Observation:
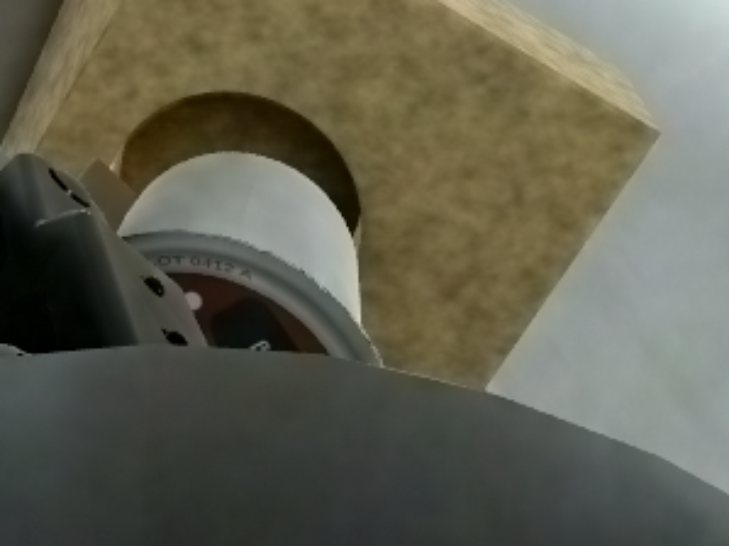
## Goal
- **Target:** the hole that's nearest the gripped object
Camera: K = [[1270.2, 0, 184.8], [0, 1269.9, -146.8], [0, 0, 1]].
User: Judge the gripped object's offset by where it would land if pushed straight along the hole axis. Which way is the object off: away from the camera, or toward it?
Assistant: toward
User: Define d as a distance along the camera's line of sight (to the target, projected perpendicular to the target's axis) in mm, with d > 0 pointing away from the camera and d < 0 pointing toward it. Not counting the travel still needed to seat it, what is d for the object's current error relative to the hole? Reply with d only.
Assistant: -2
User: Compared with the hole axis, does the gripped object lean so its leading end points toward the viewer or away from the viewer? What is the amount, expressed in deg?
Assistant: toward, 1.0°
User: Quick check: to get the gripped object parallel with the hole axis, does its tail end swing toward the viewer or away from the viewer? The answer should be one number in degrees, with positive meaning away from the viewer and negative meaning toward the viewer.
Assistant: -1.0
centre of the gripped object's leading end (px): (238, 263)
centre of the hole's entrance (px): (230, 217)
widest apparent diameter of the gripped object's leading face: 241 px
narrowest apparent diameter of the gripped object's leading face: 219 px
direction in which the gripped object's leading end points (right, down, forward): [0.17, -0.14, 0.97]
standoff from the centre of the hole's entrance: 20 mm
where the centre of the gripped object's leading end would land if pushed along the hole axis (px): (251, 210)
